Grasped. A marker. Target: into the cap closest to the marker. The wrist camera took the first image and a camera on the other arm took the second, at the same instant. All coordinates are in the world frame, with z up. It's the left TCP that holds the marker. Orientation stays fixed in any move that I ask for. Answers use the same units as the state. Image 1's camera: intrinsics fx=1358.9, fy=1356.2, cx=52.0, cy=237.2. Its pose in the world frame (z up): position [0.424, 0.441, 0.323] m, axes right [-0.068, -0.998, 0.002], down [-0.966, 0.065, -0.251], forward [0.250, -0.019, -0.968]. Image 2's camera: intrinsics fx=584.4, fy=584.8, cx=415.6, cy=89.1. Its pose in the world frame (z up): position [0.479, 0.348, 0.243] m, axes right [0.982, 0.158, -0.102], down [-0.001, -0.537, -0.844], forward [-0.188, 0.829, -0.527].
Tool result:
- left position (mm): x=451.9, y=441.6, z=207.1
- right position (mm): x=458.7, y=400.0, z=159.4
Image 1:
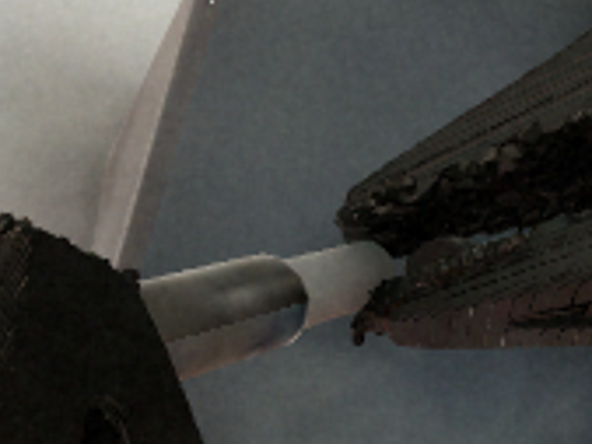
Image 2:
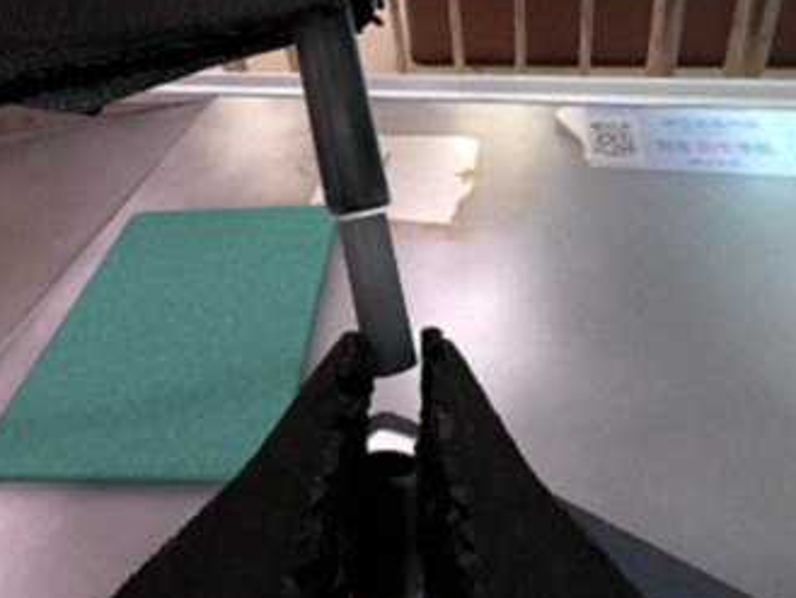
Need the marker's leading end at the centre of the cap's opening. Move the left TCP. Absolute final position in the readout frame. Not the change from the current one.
x=452.5, y=430.9, z=201.0
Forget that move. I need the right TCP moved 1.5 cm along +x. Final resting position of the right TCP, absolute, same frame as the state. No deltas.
x=473.7, y=400.0, z=159.4
